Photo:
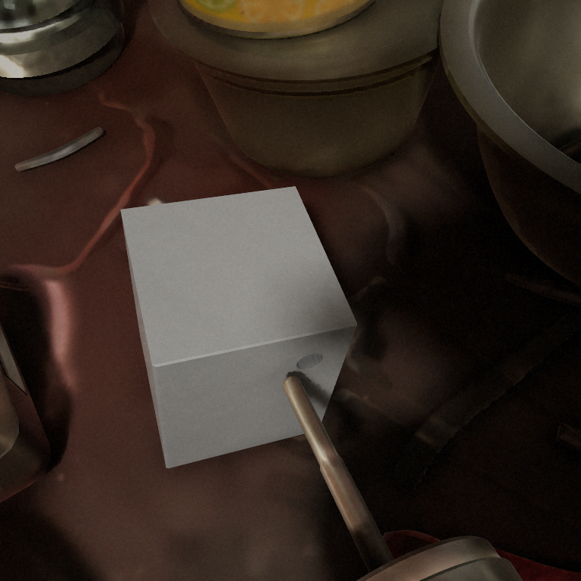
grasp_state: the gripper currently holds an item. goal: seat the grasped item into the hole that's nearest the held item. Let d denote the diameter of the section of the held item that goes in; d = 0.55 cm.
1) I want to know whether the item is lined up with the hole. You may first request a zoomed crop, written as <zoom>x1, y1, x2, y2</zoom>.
<zoom>200, 300, 410, 510</zoom>
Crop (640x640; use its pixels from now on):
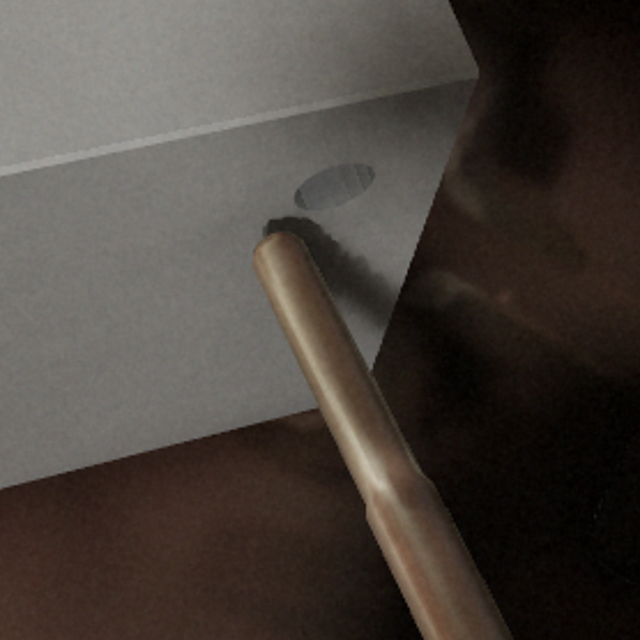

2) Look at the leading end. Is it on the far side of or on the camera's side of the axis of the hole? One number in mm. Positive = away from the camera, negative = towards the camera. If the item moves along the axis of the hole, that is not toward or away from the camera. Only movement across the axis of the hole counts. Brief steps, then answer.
Leading end at (274, 246), hole at (334, 187)
Gap along the axis ≈ 4.3 mm
Pushed straight in, it lands at (259, 203)
Its miss has a component of 11.1 px towards the camera
Scale that way ≈ 5.35 px/mm
Offset = 11.1 / 5.35 = 2.1 mm
Answer: -2.1

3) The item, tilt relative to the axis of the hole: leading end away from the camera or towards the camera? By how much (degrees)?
away, 8°

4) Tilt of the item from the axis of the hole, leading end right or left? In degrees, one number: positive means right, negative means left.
-6

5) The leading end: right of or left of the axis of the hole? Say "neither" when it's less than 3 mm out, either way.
left

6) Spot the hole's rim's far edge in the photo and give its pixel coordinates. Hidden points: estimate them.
(340, 205)

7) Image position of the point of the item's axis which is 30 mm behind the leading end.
(430, 561)

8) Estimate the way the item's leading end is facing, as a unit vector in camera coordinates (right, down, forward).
[-0.38, -0.65, 0.66]

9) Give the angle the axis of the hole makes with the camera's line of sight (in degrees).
64°

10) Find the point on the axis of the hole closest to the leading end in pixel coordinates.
(350, 230)

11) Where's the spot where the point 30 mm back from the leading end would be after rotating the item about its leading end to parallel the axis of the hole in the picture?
(396, 598)
